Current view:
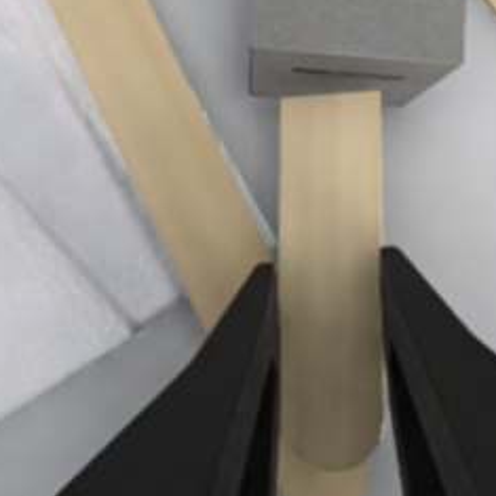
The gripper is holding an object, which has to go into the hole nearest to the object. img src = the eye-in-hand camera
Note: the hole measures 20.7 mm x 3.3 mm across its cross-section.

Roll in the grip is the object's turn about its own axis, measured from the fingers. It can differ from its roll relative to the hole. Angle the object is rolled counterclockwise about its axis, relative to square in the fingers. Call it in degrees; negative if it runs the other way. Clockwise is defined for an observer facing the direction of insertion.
18.3
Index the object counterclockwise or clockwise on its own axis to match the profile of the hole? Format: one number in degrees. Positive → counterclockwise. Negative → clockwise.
-25.0
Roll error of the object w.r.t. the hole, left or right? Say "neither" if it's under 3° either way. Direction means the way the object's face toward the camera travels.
Left
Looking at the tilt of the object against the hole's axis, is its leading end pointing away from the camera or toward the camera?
Away
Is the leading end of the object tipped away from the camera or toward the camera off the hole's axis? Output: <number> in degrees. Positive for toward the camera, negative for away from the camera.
-1.8
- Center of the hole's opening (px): [348, 74]
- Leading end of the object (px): [329, 95]
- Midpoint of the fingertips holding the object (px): [328, 282]
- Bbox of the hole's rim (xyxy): [291, 67, 405, 80]
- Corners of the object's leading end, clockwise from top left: [280, 98], [378, 90], [380, 92], [283, 99]
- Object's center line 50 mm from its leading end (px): [330, 377]
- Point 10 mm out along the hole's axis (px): [345, 128]
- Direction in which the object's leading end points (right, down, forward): [0.00, -0.98, 0.17]
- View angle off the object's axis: 77.5°
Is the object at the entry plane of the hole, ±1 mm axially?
No
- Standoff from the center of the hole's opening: 3.6 mm
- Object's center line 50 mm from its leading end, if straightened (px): [313, 375]
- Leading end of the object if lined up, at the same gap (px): [347, 93]
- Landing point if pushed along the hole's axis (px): [330, 76]
